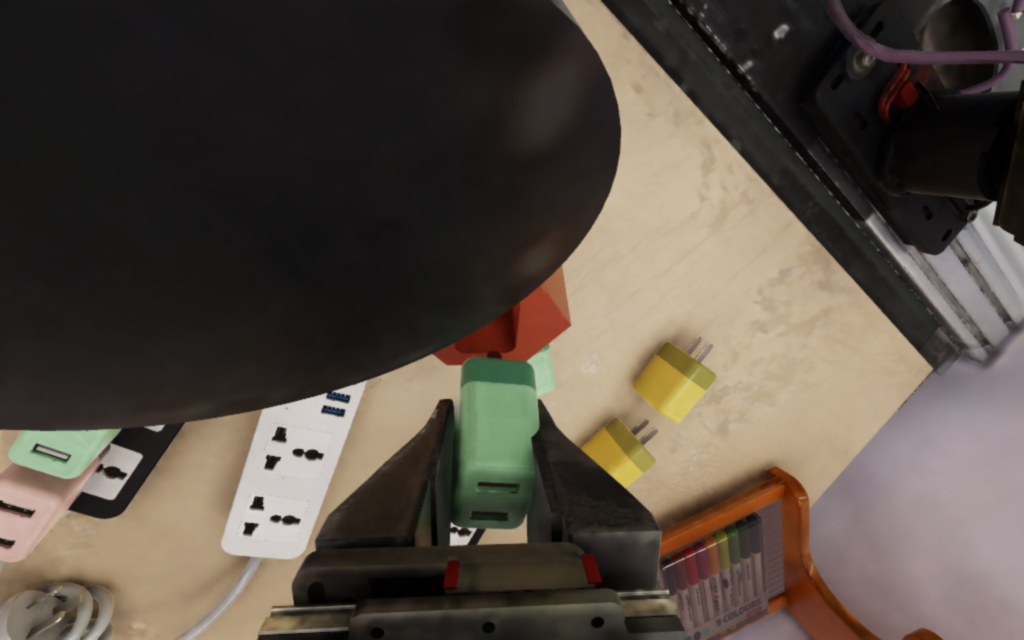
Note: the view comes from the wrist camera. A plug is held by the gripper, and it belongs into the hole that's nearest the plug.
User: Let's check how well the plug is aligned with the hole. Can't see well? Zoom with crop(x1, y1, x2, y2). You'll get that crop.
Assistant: crop(300, 190, 630, 520)
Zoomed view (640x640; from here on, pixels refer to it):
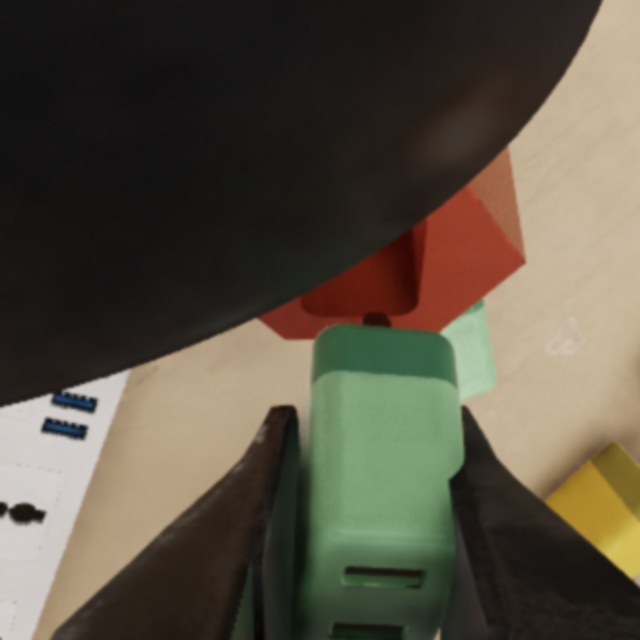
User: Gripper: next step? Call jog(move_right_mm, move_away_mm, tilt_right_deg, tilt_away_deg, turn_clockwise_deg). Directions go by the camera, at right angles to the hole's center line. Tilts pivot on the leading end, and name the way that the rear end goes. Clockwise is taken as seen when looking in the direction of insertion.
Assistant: jog(-2.1, -3.7, 1, 14, -7)
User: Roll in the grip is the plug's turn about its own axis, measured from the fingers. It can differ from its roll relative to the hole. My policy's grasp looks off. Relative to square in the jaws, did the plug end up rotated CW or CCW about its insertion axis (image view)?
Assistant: CW
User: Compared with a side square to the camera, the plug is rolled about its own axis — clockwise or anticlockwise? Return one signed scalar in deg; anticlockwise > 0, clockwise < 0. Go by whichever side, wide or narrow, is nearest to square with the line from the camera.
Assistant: -9
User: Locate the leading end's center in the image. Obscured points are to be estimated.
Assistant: [371, 335]
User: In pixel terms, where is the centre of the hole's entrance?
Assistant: [360, 266]
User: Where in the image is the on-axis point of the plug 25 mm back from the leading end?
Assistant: [373, 427]
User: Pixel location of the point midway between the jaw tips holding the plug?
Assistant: [370, 472]
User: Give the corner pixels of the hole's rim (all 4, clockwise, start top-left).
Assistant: [292, 207], [429, 207], [417, 316], [301, 317]
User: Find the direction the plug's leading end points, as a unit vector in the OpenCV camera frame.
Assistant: [-0.04, -0.65, 0.76]
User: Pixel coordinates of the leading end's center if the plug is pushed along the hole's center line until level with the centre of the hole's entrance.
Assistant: [370, 276]
